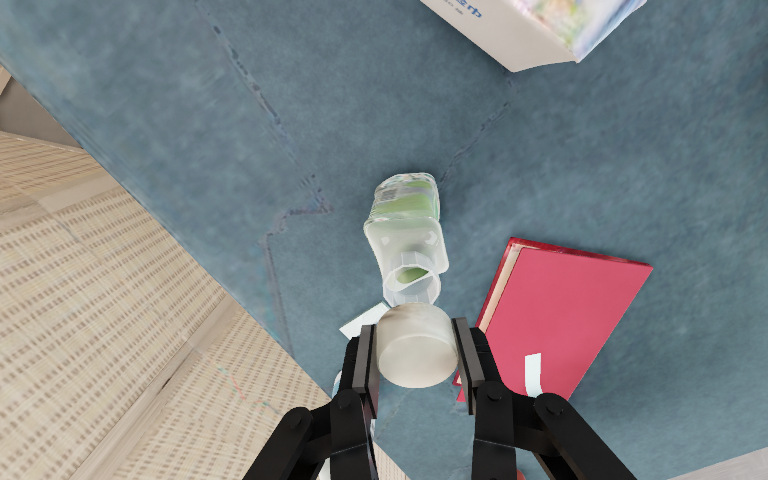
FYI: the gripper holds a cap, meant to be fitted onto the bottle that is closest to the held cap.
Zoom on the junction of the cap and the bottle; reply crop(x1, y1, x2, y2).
crop(320, 210, 470, 360)
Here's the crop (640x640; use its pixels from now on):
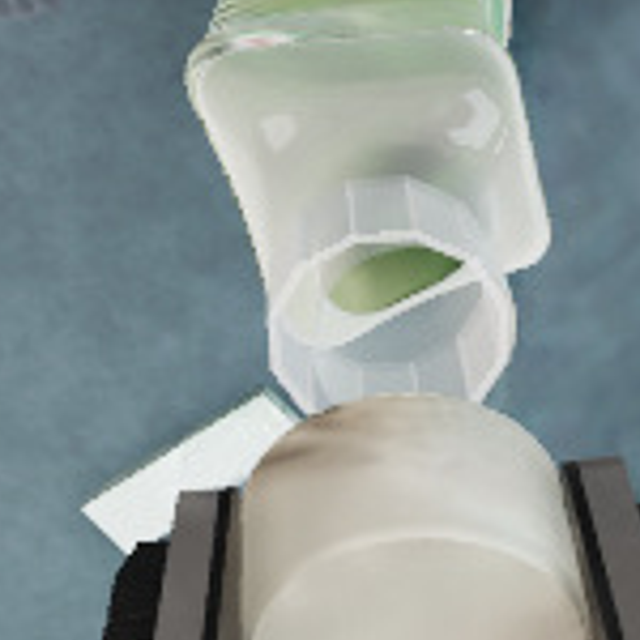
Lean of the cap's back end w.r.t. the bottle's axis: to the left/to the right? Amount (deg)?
0°
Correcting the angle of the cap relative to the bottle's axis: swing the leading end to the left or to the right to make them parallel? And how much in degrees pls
0°
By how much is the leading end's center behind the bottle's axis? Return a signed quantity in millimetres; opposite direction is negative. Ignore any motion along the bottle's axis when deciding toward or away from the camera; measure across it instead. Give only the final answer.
9.5
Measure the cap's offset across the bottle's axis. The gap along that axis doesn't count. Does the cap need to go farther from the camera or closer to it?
Closer to the camera, by 9.5 mm.
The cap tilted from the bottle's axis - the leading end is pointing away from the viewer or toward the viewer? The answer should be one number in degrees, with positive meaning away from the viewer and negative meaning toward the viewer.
-7
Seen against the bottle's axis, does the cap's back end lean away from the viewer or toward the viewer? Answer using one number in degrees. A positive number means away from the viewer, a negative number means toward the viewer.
7
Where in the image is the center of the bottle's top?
x=389, y=337
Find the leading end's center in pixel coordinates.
x=401, y=515
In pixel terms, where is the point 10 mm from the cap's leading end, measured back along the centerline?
x=408, y=581
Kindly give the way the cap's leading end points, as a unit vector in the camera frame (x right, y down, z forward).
[0.00, -0.50, 0.86]
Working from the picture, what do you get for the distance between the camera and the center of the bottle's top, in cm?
18.2 cm
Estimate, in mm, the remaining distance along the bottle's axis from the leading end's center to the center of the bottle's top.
24.2 mm
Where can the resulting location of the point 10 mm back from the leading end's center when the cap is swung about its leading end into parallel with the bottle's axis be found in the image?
x=407, y=574
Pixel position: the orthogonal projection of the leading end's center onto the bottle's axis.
x=402, y=450
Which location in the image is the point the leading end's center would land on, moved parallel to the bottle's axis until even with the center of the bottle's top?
x=388, y=397
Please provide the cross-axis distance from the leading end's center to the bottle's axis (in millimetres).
9.5
